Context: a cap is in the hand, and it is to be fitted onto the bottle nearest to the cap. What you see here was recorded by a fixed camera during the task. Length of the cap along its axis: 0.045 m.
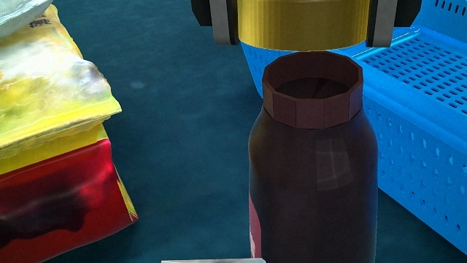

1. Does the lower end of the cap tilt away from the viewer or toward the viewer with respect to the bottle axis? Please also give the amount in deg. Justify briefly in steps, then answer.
If it were straight, the cap would be seen about 64° from end-on
It's seen about 78° from end-on
Its back end leans 78 - 64 = 14° away from the viewer, so its lower end points toward the viewer
=> 14° toward
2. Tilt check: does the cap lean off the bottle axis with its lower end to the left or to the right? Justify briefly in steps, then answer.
Lower end at [301, 36]
10 mm back along its center line: [302, 4]
If it were straight, that would be at [301, 6]
The difference has a component of 1.1 px to the right
At about 3.3 px/mm, that's 1.1 / 3.3 = 0.3 mm
Its back end leans asin(0.3 / 10) = 2° that way, so its lower end points to the left
=> left
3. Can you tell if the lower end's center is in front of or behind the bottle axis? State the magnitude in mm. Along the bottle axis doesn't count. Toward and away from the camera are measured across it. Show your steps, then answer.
Lower end at [301, 36], bottle at [312, 74]
Gap along the axis ≈ 14.8 mm
Pushed straight on, it lands at [301, 76]
Its miss has a component of 2.6 px toward the viewer
Scale that way ≈ 1.52 px/mm
Offset = 2.6 / 1.52 = 1.7 mm
=> 1.7 mm in front
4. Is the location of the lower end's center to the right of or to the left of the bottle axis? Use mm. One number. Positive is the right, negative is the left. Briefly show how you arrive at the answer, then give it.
Lower end at [301, 36], bottle at [312, 74]
Gap along the axis ≈ 14.8 mm
Pushed straight on, it lands at [301, 76]
Its miss has a component of 10.6 px to the left
Scale that way ≈ 2.99 px/mm
Offset = 10.6 / 2.99 = 3.5 mm
=> -3.5
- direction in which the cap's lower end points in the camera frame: [0.03, 0.92, 0.40]
